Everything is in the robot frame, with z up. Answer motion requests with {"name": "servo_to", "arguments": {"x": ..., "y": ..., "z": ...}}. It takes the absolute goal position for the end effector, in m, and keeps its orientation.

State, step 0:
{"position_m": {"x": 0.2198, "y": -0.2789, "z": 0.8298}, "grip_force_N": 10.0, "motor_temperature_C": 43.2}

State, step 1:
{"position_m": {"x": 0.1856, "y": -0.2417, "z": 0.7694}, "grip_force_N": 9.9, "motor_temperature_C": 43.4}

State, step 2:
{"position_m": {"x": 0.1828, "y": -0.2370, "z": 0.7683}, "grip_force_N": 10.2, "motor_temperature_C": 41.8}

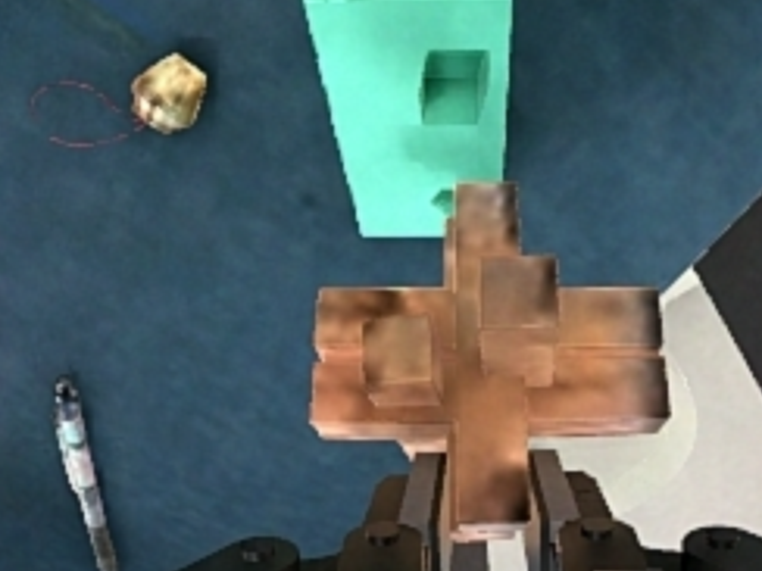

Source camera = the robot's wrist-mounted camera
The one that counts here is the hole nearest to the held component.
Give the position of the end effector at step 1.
{"x": 0.1856, "y": -0.2417, "z": 0.7694}
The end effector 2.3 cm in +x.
{"name": "servo_to", "arguments": {"x": 0.2058, "y": -0.2370, "z": 0.7683}}
